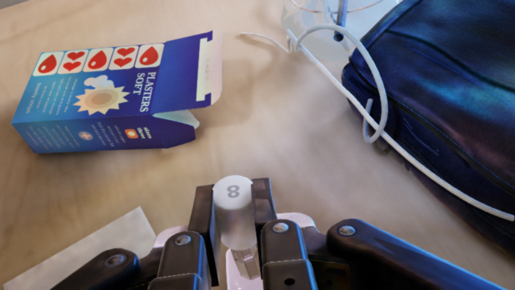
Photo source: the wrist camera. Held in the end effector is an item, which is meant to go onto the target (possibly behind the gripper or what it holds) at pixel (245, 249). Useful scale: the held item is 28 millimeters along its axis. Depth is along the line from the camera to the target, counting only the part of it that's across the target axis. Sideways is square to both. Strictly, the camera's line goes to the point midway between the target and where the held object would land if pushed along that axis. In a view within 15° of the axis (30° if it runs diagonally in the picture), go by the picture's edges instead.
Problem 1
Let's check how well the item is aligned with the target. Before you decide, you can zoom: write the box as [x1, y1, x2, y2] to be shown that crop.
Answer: [160, 160, 290, 290]
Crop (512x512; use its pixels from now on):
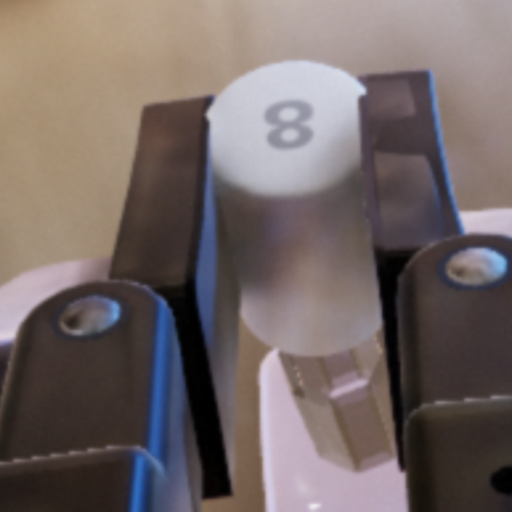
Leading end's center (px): (318,285)
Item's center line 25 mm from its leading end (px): (291,140)
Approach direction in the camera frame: [0.11, 0.56, 0.82]
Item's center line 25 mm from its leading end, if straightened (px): (280,183)
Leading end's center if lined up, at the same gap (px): (315,299)
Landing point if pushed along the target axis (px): (337,338)
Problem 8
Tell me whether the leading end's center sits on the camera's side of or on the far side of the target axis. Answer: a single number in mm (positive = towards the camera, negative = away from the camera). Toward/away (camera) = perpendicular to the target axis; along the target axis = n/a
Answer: -1.5
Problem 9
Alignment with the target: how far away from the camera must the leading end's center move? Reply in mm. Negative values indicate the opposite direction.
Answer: -1.5
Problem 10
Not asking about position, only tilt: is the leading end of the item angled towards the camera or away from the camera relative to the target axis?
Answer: Towards
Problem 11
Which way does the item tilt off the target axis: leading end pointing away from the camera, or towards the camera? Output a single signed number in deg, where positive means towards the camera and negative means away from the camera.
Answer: 10
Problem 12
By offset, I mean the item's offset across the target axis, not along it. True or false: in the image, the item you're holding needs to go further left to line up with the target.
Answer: True
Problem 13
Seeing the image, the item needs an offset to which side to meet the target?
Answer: The left
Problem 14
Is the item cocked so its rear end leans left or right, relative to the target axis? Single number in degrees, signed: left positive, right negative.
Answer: -6
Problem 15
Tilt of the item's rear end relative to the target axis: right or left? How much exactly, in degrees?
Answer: Right, 6 degrees
